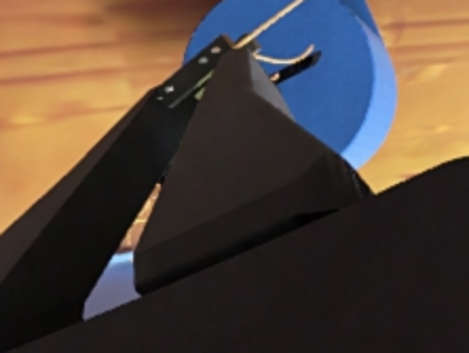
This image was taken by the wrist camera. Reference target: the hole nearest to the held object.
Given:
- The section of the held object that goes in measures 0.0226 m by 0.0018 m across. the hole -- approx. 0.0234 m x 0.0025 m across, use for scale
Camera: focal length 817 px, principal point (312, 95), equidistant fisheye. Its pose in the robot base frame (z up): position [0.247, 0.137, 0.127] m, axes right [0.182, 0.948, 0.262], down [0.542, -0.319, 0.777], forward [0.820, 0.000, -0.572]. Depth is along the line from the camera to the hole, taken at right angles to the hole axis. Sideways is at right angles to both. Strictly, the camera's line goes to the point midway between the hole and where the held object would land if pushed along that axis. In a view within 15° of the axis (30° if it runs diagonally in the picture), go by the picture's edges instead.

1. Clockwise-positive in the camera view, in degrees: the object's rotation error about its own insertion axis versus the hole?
-11°

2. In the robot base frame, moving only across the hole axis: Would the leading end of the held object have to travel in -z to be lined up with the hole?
Yes

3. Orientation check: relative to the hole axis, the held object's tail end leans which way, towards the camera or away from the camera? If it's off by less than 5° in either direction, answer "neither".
Towards

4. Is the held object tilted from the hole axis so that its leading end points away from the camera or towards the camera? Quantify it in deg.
9° away

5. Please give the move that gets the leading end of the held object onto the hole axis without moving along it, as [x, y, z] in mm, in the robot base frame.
[-0.8, -6.1, -5.1]

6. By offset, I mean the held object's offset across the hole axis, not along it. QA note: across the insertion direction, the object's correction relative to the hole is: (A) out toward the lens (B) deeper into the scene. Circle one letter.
B

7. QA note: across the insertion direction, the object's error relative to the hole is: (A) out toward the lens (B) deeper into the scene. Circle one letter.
A

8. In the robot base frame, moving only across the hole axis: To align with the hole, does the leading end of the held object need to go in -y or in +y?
-y

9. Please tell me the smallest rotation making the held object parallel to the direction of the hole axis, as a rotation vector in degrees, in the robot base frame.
[3, -12, 0]
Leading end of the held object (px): (274, 78)
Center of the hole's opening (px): (273, 80)
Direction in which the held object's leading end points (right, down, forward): [0.17, -0.09, 0.98]
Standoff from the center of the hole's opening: 2.26 cm
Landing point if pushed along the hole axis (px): (302, 89)
